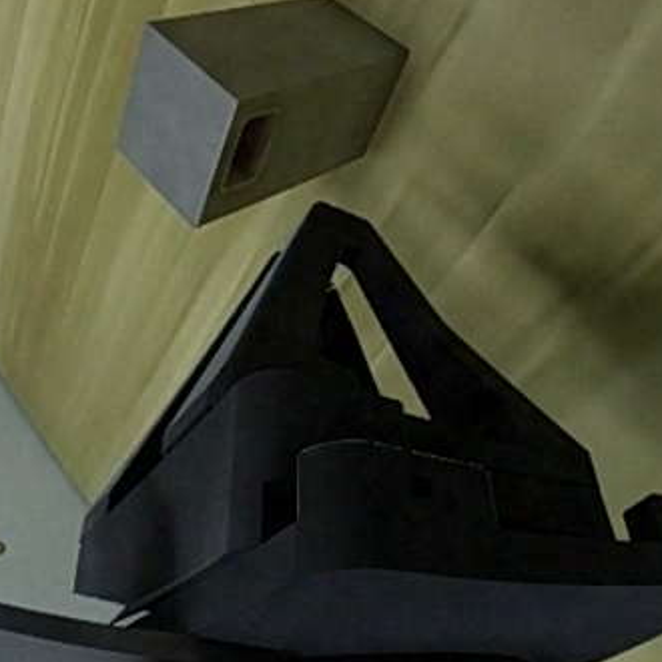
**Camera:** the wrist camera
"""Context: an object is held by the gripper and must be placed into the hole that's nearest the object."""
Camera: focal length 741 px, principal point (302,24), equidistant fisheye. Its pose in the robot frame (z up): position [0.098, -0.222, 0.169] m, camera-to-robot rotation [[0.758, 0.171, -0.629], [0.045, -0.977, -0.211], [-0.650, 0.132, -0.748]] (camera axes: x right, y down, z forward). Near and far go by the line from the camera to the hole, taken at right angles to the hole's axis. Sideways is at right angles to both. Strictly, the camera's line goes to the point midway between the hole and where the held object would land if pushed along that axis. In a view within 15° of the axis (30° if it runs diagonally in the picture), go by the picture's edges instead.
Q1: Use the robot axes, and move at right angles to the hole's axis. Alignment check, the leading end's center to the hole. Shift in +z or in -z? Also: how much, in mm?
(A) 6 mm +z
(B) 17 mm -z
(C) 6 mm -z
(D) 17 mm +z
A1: A
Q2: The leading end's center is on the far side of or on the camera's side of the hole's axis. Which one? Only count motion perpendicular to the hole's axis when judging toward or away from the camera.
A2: far side
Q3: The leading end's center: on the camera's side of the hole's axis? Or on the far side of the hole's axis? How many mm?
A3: far side, 13 mm
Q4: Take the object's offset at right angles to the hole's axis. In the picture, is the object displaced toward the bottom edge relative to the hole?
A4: Yes
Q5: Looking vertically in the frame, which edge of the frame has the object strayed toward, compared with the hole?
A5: The bottom edge
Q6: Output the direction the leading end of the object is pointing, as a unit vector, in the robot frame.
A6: [-0.87, 0.49, 0.05]
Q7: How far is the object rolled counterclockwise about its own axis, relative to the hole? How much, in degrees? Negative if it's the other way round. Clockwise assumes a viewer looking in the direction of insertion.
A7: -7.1
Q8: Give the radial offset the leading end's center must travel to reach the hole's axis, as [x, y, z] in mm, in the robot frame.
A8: [4.1, 10.9, 6.4]
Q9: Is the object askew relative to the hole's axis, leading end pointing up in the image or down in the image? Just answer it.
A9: up
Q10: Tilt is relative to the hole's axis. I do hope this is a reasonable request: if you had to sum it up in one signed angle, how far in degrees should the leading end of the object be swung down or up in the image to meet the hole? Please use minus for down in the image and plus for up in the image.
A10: -4.7°
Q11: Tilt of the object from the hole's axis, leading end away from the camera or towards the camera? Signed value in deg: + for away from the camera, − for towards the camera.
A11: -8.2
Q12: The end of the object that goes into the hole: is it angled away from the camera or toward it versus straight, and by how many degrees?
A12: Toward the camera, 8.2°
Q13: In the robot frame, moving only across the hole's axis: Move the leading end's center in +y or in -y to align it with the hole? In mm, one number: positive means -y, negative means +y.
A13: -11
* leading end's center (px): (302,222)
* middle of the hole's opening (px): (250,150)
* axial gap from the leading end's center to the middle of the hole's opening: 16 mm
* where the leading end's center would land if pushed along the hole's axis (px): (256,181)
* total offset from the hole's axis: 13 mm
